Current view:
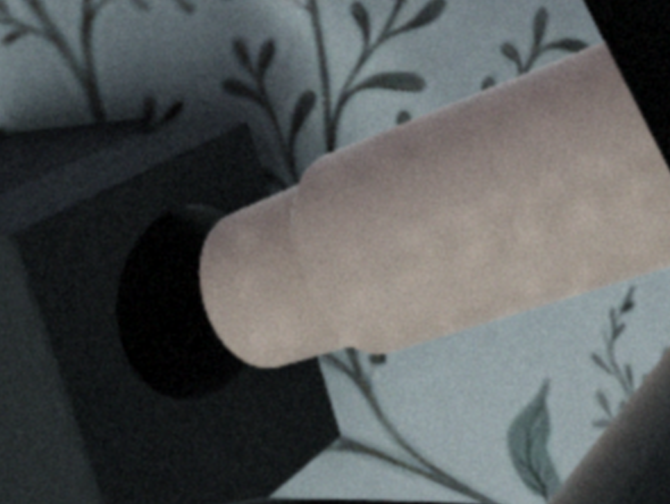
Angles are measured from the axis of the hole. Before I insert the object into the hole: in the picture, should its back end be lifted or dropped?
Dropped
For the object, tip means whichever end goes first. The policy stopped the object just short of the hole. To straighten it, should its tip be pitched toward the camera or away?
Its tip should be pitched away from the camera.
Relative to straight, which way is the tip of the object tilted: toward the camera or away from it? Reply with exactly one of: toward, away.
toward
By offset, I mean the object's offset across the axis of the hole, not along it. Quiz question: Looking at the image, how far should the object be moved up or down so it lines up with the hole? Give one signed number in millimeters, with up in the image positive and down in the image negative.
-1.4 mm
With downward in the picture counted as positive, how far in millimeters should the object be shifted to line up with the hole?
+1.4 mm
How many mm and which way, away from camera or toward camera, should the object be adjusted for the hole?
6.2 mm away from the camera.
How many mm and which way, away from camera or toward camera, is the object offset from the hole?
6.2 mm toward the camera.
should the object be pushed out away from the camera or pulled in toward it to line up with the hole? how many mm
pushed out away from the camera, 6.2 mm
